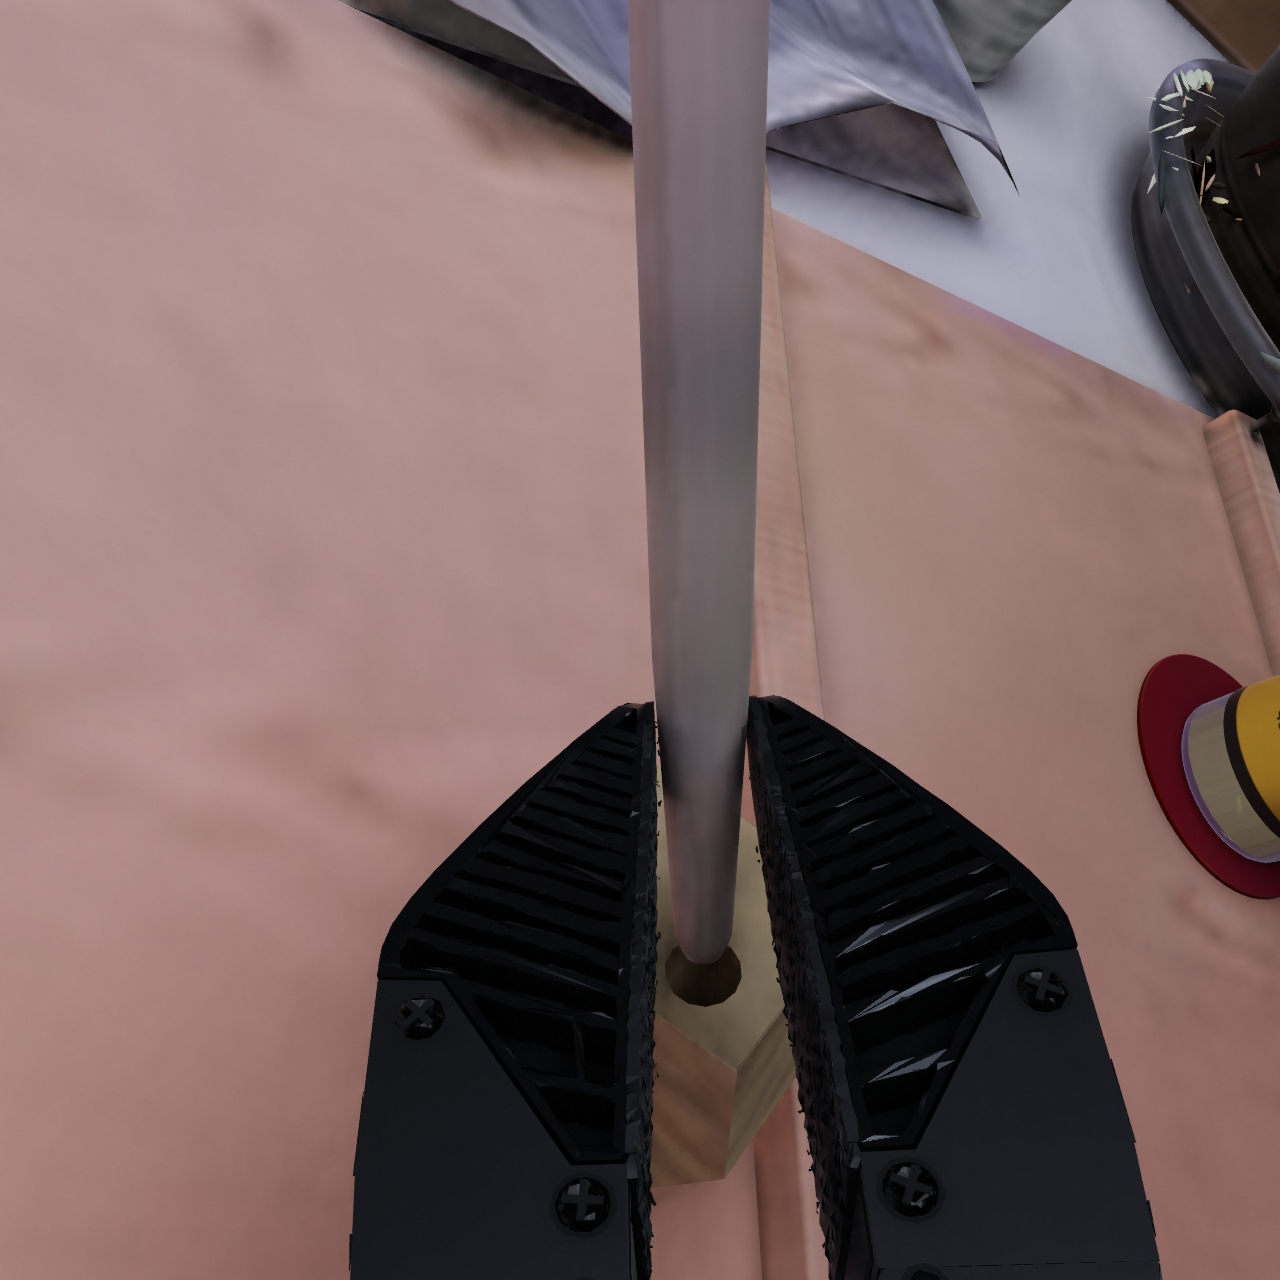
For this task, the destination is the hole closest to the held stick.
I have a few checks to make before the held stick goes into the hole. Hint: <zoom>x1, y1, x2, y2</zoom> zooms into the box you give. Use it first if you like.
<zoom>530, 830, 850, 1150</zoom>
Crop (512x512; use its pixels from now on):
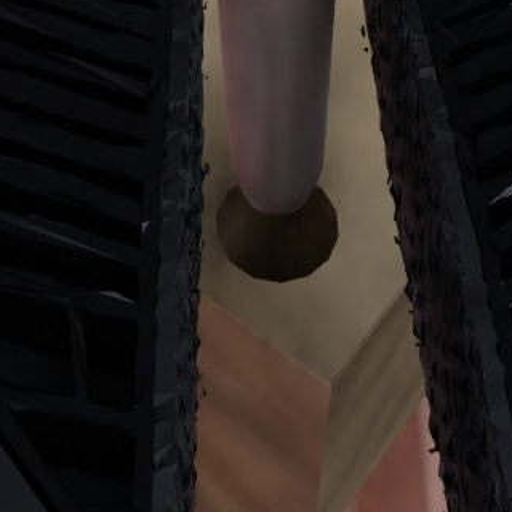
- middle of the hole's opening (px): x=277, y=225
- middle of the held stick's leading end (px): x=276, y=188
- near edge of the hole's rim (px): x=273, y=282
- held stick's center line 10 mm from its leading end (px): x=276, y=120
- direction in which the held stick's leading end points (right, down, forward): [0.03, 0.78, 0.62]
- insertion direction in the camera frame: [0.00, 0.68, 0.73]
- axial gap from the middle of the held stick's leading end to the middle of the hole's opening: 6.8 mm
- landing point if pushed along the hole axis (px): x=274, y=223
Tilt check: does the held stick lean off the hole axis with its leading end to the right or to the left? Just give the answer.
right
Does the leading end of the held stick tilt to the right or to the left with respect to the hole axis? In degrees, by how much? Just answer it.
2° right
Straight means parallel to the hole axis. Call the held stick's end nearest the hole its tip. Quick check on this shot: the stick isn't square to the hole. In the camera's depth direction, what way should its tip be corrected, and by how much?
Away from the camera, 8°
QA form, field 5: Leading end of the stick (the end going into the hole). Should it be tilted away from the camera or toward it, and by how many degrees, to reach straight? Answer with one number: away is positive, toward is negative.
8°
